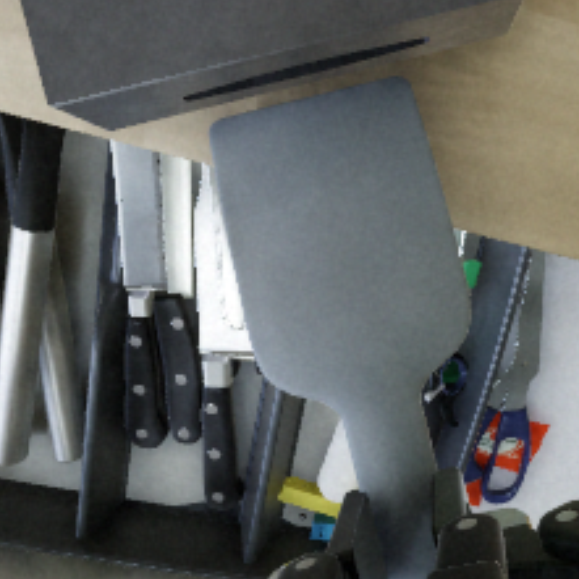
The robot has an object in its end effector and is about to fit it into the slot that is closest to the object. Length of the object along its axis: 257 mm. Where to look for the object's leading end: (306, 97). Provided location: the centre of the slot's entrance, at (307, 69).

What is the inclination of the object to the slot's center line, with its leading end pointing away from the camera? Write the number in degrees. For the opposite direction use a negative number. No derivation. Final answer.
6

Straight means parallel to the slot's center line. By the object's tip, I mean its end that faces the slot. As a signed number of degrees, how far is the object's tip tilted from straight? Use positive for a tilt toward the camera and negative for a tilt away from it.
-6°

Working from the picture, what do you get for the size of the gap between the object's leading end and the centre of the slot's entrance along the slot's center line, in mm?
3 mm

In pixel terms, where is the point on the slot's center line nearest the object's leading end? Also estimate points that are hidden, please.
(309, 80)

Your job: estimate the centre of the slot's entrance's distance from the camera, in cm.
16.9 cm

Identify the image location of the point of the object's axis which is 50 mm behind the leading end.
(352, 282)

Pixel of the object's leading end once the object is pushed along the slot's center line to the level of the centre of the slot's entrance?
(303, 87)

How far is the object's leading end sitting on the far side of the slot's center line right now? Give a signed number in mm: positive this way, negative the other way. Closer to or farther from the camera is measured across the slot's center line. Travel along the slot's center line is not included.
14

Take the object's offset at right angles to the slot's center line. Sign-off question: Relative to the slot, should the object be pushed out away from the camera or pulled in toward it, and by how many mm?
In toward the camera, 14 mm

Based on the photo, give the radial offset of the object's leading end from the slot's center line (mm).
14 mm
